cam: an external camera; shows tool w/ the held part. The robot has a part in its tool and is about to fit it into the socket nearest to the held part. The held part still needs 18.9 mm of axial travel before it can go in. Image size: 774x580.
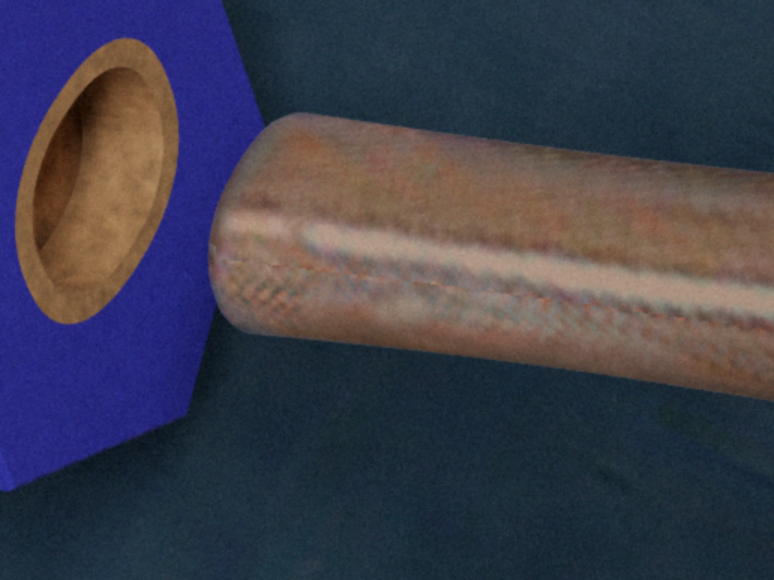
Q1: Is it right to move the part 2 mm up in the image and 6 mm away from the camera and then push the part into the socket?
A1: Not yet. That move goes the wrong way. Move the part 2 mm up in the image and 6 mm toward the camera. Then guide it straight in.
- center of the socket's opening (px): [99, 180]
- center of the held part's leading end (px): [261, 220]
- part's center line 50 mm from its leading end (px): [657, 273]
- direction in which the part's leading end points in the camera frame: [-0.83, -0.15, 0.54]
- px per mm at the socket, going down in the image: 8.7
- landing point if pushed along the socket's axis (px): [123, 204]
